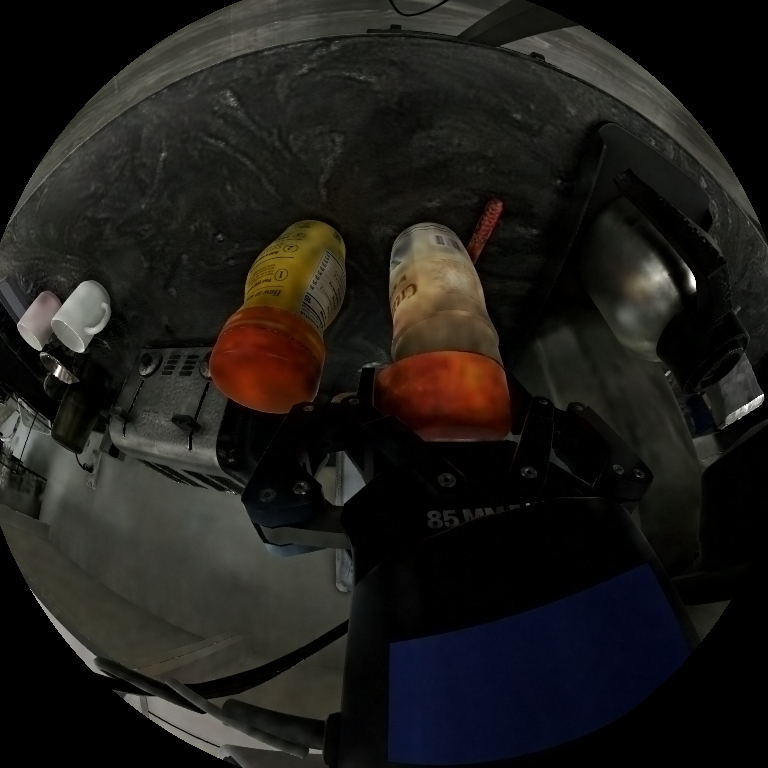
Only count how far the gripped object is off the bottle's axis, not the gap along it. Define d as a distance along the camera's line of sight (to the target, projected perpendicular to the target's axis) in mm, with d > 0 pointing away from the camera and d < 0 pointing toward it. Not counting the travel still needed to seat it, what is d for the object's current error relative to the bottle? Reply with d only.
-13.3
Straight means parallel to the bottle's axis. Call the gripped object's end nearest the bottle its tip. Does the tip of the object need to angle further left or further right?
Further left
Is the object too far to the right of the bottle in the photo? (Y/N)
N
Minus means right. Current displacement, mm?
6.8 mm
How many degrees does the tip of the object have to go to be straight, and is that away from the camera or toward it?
7°, away from the camera
